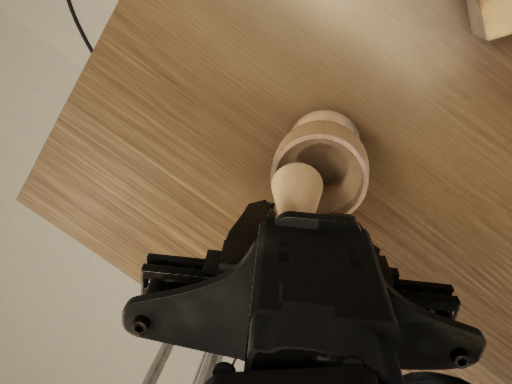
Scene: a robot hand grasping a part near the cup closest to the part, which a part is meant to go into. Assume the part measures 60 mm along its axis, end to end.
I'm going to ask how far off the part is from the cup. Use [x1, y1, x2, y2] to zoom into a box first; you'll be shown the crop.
[220, 60, 440, 280]
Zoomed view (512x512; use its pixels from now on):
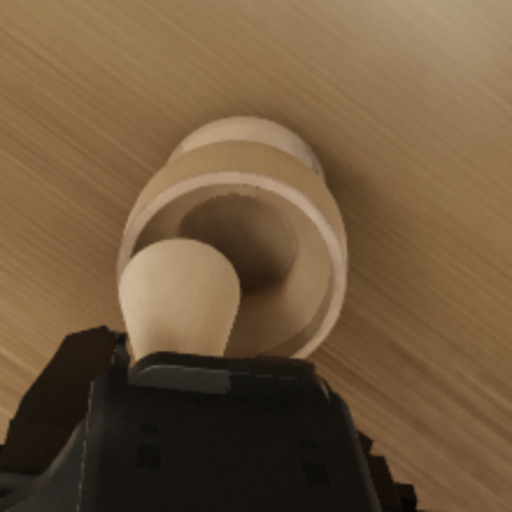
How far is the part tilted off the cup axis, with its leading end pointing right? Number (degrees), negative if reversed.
-5.3
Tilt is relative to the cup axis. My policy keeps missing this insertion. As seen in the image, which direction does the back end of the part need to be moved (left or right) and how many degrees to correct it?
Left, 5.3 degrees
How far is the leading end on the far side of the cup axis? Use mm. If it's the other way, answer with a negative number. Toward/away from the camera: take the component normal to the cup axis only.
3.1
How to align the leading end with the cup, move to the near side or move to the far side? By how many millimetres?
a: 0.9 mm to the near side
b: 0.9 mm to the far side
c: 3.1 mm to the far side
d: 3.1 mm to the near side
d
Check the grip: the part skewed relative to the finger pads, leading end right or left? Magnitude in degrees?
right, 1.2°
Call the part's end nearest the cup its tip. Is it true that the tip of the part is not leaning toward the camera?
No
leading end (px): [179, 292]
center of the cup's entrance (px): [229, 281]
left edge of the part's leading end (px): [119, 284]
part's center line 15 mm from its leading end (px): [178, 327]
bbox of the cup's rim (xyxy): [128, 184, 333, 372]
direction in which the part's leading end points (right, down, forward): [0.08, -0.47, 0.88]
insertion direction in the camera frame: [0.17, -0.39, 0.90]
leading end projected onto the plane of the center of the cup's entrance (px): [180, 286]
